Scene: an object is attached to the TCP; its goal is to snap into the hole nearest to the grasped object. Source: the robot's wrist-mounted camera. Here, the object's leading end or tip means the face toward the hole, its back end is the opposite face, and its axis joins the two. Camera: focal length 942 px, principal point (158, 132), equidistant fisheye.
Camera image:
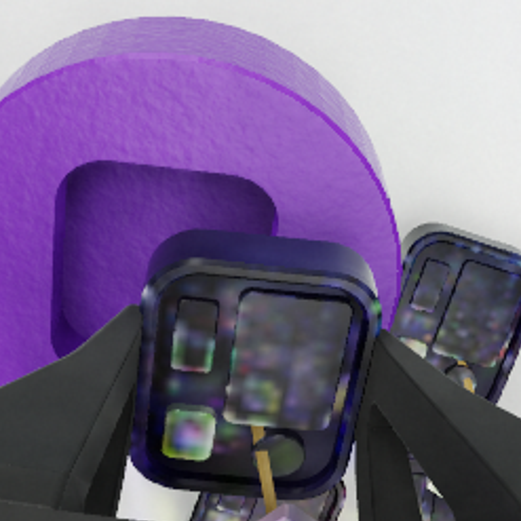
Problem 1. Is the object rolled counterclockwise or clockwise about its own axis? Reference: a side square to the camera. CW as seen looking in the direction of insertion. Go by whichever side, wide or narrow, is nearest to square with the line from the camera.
clockwise

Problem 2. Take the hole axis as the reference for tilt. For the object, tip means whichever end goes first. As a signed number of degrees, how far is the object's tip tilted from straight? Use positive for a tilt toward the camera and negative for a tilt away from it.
-3.6°

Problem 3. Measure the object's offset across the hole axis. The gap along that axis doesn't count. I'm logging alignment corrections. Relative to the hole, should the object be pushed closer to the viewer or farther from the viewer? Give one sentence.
It should be pushed closer to the viewer.

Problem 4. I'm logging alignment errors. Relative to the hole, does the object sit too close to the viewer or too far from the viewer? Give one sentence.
It sits too far from the viewer.

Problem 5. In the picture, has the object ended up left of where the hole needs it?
No

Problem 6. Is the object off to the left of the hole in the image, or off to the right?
It's off to the right.
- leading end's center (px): (249, 352)
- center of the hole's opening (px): (158, 285)
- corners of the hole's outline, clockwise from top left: (56, 154), (285, 180), (249, 398), (49, 372)
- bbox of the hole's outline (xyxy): [49, 154, 285, 398]
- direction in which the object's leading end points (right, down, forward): [0.08, -0.34, 0.94]
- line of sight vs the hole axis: 32.9°
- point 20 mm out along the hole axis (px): (148, 344)
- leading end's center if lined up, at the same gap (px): (149, 336)
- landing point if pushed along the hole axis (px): (251, 300)
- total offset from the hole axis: 18.5 mm
